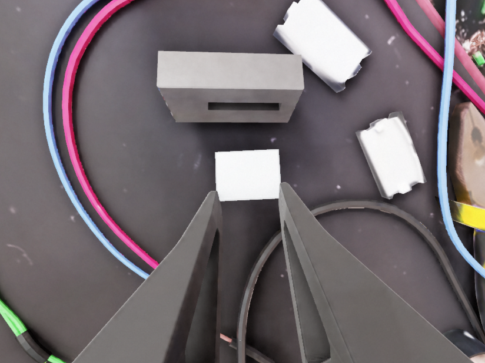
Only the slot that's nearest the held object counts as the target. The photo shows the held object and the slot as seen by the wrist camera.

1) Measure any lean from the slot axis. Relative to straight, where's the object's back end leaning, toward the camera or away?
It's leaning away from the camera.
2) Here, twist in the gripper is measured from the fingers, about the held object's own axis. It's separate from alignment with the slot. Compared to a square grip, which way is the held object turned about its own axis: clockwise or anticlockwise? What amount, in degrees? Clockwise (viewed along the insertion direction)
0°
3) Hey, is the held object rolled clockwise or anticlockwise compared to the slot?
anticlockwise
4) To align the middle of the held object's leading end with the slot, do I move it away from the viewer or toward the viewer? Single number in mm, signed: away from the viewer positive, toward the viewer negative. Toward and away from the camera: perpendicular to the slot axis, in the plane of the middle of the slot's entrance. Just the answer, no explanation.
-6.8
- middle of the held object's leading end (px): [247, 151]
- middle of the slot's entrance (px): [244, 106]
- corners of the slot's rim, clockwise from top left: [206, 102], [281, 103], [279, 110], [208, 110]
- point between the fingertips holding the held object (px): [248, 196]
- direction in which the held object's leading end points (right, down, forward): [-0.05, -0.99, 0.14]
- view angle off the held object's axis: 72°
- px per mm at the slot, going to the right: 2.4
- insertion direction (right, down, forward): [-0.04, -0.98, 0.18]
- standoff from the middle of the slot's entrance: 17.5 mm
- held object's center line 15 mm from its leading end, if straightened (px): [248, 184]
